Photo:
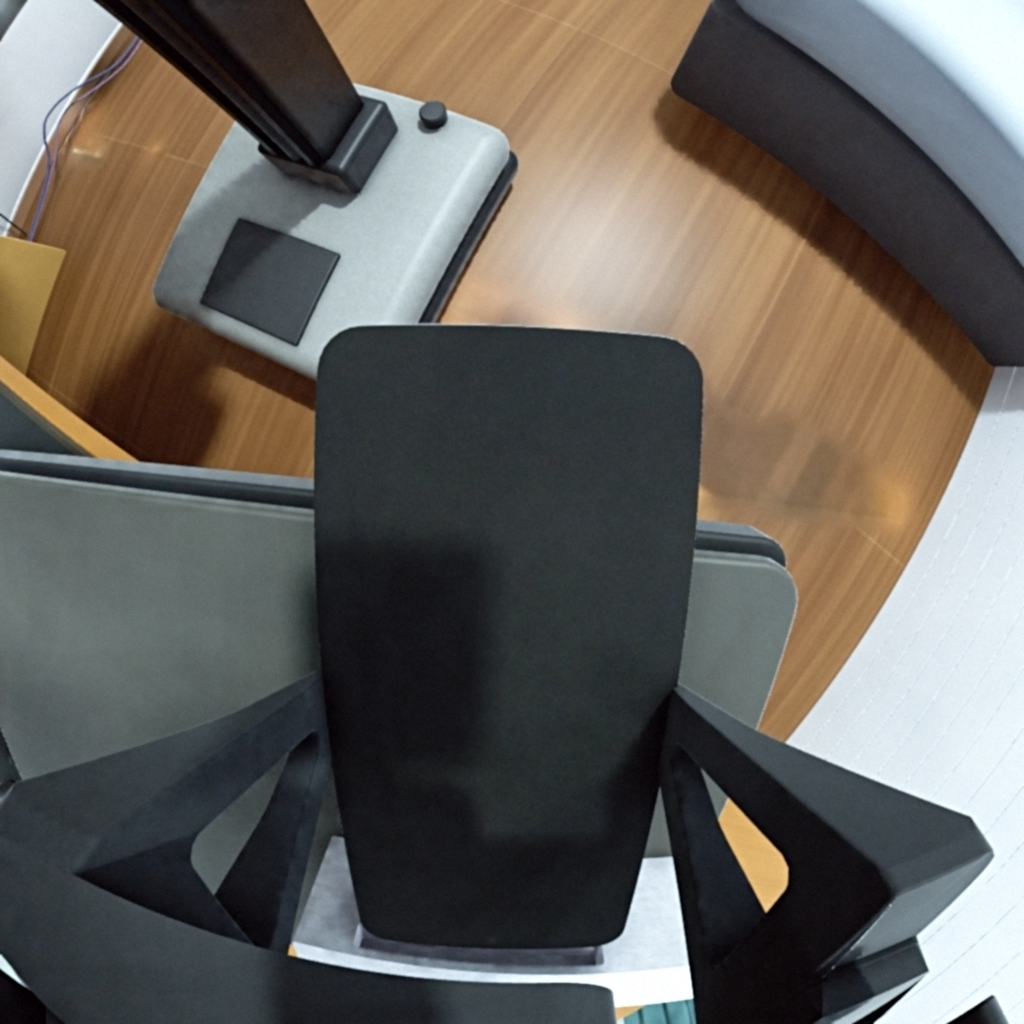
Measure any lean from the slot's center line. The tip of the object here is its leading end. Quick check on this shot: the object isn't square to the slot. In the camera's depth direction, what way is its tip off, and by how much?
Toward the camera, 5°
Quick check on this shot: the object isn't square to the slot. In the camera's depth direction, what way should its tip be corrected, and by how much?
Away from the camera, 5°
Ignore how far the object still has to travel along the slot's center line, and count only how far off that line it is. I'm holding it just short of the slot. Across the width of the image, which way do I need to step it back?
To the left.
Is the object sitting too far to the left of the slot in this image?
No
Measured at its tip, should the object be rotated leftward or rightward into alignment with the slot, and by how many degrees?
Leftward, 4°
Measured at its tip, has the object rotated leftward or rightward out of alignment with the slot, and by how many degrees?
Rightward, 4°
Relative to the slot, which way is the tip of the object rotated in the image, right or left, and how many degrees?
Right, 4 degrees
